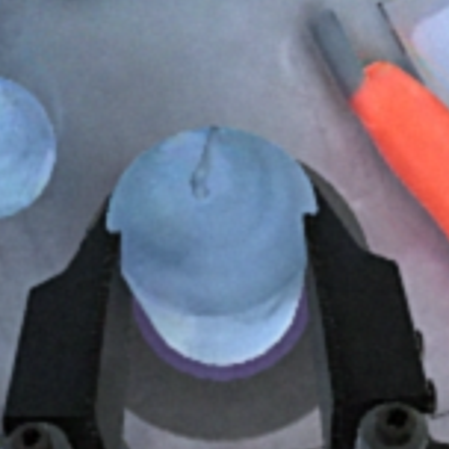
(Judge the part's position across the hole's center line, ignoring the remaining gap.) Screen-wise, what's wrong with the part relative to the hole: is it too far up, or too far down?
It's too far down on the screen.
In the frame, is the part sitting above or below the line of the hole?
Below
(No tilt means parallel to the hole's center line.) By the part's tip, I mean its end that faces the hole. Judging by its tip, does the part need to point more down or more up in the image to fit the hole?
up
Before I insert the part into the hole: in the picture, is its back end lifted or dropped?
Lifted
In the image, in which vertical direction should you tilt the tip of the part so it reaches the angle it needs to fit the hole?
Up
